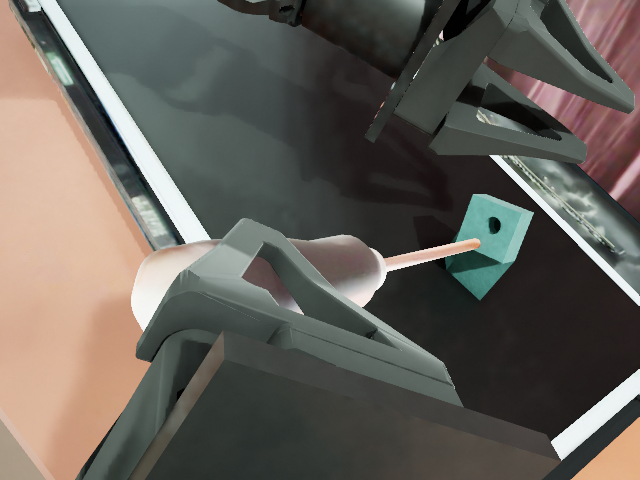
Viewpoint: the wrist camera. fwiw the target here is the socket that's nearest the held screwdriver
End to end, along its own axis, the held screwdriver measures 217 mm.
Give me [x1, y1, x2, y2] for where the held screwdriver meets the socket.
[420, 190, 520, 290]
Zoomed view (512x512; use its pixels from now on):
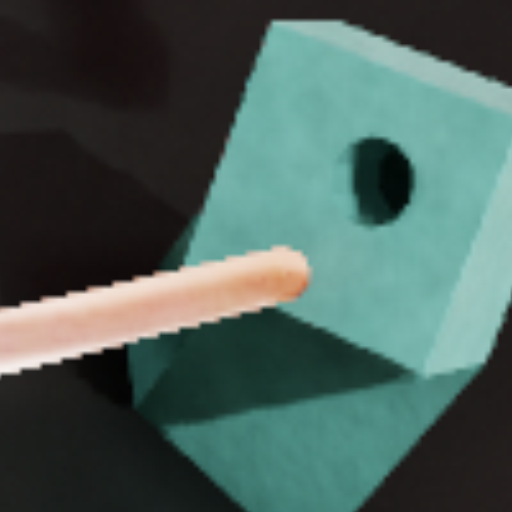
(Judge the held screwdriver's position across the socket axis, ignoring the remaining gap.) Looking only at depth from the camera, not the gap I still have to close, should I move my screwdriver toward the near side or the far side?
Toward the near side.
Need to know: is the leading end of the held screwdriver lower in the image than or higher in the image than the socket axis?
Lower
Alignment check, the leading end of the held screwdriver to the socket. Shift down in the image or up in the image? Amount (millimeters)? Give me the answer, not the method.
Up, 8.6 mm
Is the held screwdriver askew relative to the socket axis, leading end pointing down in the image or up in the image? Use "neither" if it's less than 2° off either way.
neither
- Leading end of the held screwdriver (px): [284, 274]
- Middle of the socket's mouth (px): [371, 182]
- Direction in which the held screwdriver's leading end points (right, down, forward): [0.61, -0.06, 0.79]
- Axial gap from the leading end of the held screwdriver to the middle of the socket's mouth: 4.9 mm
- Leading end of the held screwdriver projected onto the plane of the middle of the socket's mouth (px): [302, 271]
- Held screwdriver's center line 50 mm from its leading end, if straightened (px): [63, 308]
